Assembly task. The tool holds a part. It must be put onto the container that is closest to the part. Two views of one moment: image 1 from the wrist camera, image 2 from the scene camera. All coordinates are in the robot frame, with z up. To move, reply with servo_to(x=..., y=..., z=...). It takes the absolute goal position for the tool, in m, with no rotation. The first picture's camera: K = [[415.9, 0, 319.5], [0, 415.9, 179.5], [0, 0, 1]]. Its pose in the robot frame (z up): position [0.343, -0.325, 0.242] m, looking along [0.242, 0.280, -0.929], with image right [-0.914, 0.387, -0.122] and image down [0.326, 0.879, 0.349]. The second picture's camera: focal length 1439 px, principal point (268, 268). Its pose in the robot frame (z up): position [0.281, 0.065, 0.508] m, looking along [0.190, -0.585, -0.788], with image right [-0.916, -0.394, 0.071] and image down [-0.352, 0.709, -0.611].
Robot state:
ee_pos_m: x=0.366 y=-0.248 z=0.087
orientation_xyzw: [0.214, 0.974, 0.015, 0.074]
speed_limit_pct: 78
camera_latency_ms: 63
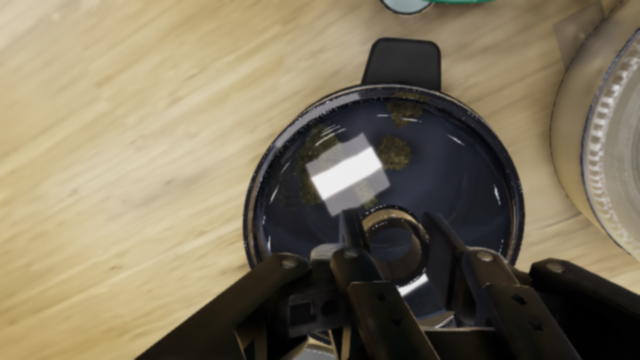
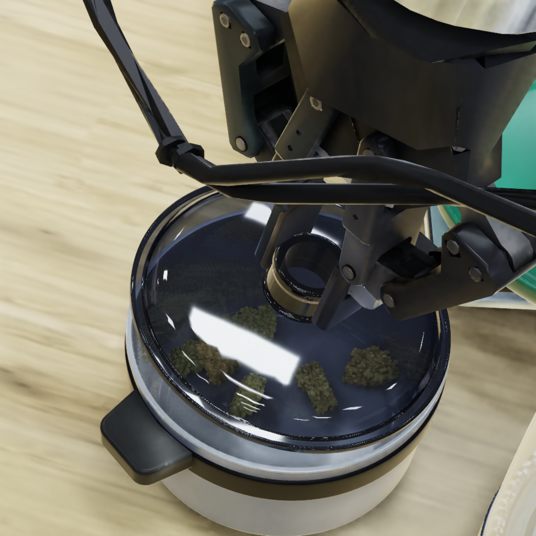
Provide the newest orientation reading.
[0.214, 0.974, 0.015, 0.074]

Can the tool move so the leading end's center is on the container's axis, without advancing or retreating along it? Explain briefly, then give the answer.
Now at x=0.366 y=-0.248 z=0.087
Move by x=0.000 y=0.001 z=0.000
x: 0.366 + 0.000 = 0.366
y: -0.248 + 0.001 = -0.247
z: 0.087 + 0.000 = 0.087
Answer: servo_to(x=0.366, y=-0.247, z=0.087)
